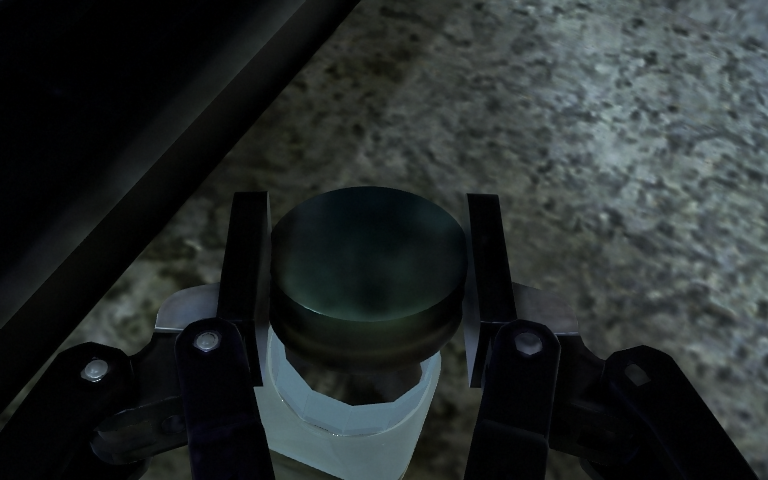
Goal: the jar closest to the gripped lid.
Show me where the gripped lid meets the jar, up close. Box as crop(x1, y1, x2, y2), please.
crop(160, 130, 510, 480)
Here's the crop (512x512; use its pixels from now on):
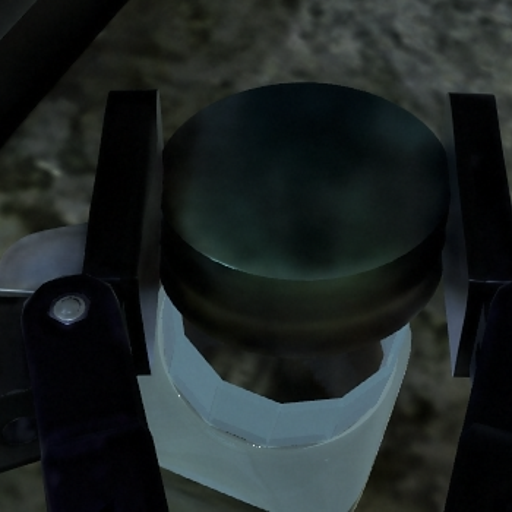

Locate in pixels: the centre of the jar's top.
(290, 300)

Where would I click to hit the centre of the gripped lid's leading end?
(301, 247)

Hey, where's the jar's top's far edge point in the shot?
(320, 208)

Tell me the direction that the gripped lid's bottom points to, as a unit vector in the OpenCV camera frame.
[-0.02, 0.76, 0.64]

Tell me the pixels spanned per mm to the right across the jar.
6.3

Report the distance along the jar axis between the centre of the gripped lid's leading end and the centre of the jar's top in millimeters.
10.8 mm

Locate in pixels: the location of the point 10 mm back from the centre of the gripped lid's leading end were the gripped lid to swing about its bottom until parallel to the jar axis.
(313, 209)

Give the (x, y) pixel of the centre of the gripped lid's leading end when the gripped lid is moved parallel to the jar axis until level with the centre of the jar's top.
(289, 284)

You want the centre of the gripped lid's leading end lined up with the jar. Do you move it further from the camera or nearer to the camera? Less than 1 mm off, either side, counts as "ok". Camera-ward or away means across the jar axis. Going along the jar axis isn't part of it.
Nearer

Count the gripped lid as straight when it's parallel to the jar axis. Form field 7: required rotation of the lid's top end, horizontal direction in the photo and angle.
Right, 12°

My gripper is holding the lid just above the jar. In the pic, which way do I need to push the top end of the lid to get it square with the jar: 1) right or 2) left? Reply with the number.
1

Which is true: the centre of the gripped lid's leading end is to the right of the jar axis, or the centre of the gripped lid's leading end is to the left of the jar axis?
Left

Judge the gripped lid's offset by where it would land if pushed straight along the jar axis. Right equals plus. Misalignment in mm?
-0.9 mm

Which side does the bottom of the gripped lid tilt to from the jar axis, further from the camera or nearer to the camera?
Nearer
